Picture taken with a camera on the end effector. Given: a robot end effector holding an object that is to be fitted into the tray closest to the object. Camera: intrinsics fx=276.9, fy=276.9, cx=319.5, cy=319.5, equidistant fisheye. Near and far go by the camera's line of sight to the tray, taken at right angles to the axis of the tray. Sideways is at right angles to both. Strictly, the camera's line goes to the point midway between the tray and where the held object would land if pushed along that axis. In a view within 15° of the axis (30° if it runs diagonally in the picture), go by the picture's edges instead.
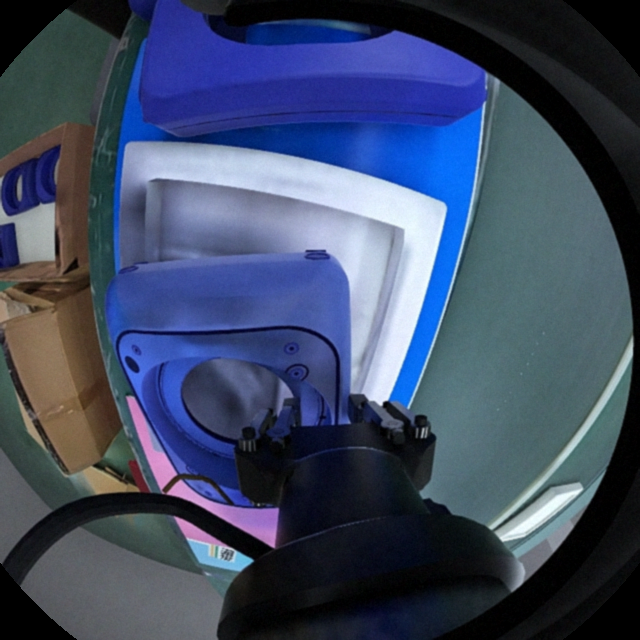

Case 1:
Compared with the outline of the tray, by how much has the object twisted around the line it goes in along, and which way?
Anticlockwise, 11°.

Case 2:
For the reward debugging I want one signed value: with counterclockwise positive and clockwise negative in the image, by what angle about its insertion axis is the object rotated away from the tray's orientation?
11°

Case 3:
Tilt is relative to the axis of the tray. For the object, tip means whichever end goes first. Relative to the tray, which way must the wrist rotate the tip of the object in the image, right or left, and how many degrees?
Right, 3 degrees

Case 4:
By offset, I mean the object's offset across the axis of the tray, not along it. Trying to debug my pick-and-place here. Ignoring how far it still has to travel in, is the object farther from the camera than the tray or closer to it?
Farther

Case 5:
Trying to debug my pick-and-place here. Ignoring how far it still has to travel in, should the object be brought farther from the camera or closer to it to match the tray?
Closer

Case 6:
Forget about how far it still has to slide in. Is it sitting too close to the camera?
No
